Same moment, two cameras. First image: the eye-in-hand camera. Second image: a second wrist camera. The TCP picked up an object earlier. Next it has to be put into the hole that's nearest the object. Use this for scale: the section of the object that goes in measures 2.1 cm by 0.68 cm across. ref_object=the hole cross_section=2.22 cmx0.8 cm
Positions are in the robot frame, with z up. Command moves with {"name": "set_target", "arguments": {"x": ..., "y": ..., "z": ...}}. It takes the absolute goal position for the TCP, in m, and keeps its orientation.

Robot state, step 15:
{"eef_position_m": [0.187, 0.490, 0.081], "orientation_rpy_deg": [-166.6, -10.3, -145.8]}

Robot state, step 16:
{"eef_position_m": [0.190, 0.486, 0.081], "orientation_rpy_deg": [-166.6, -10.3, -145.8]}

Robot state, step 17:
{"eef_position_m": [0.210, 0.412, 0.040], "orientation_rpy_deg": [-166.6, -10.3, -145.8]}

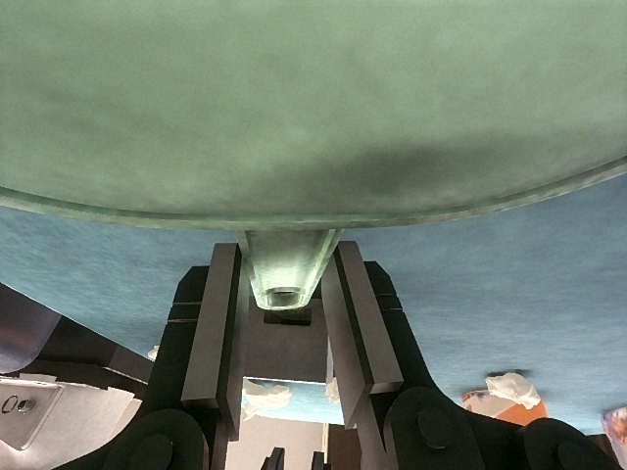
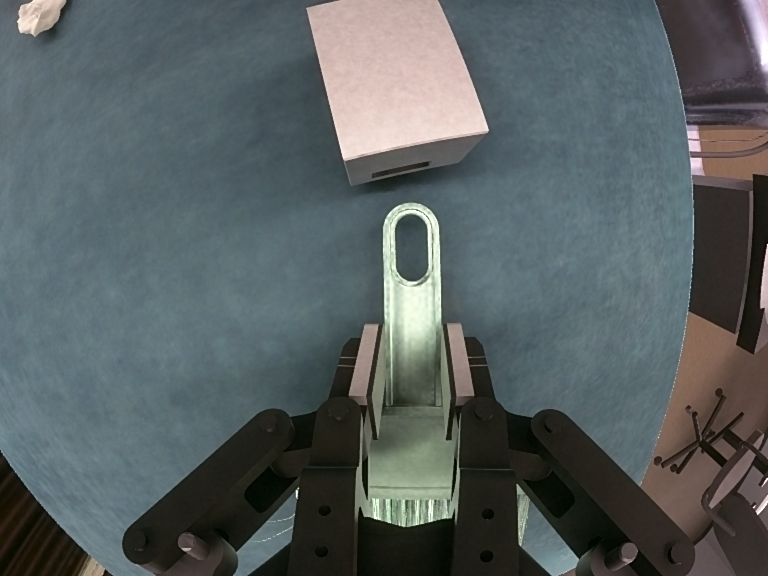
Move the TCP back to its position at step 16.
{"name": "set_target", "arguments": {"x": 0.190, "y": 0.486, "z": 0.081}}
